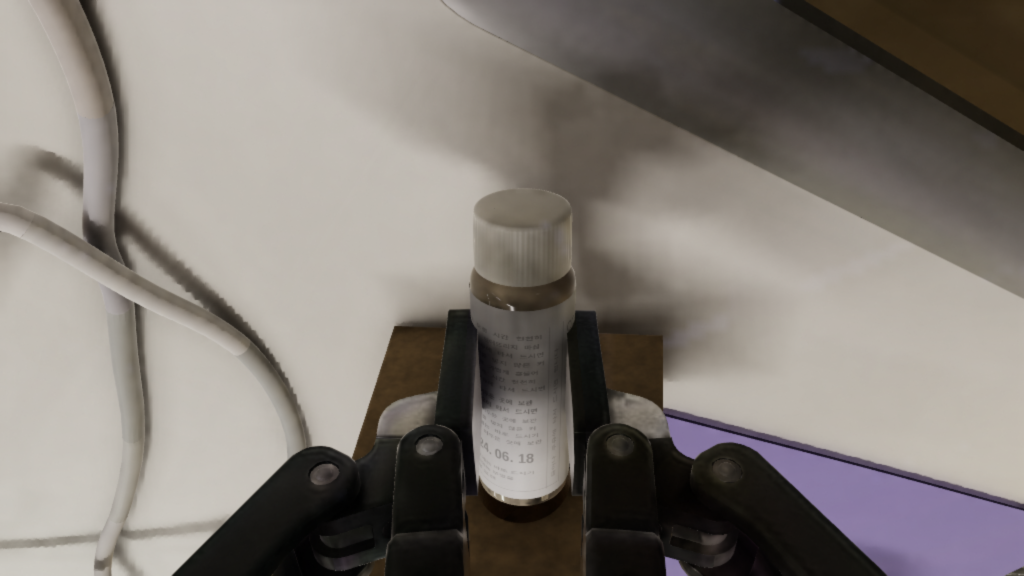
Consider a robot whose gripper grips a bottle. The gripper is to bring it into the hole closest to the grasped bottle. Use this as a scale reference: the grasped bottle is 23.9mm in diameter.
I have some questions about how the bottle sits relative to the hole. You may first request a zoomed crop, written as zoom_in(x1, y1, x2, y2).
zoom_in(230, 26, 780, 576)
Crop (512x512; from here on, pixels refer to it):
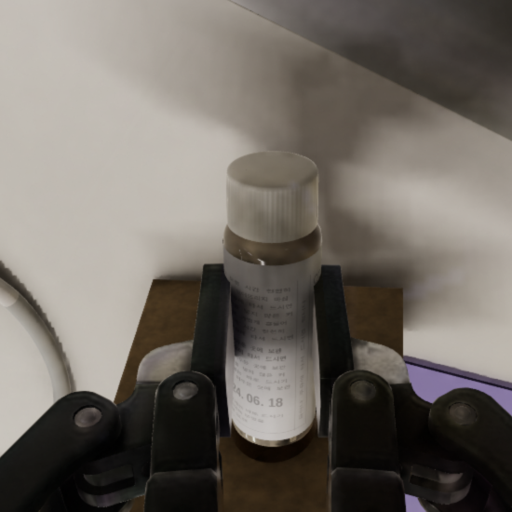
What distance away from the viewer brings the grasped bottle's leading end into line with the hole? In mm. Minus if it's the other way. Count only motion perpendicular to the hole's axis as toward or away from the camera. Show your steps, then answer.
Leading end at [272, 418], hole at [273, 421]
Gap along the axis ≈ 5.0 mm
Pushed straight in, it lands at [274, 427]
Its miss has a component of 5.8 px toward the viewer
Scale that way ≈ 3.08 px/mm
Offset = 5.8 / 3.08 = 1.9 mm
Answer: 1.9
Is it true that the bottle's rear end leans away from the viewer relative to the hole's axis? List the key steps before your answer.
Leading end at [272, 418]
50 mm back along its center line: [272, 270]
If it were straight, that would be at [252, 307]
The difference has a component of 38.2 px away from the viewer
At about 3.16 px/mm, that's 38.2 / 3.16 = 12.1 mm
Its rear end leans asin(12.1 / 50) = 14° that way, so its leading end points toward the viewer
Answer: Yes
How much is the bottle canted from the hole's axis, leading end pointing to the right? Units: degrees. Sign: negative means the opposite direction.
-7
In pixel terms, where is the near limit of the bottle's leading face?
[280, 449]
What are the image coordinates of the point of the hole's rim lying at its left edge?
[229, 429]
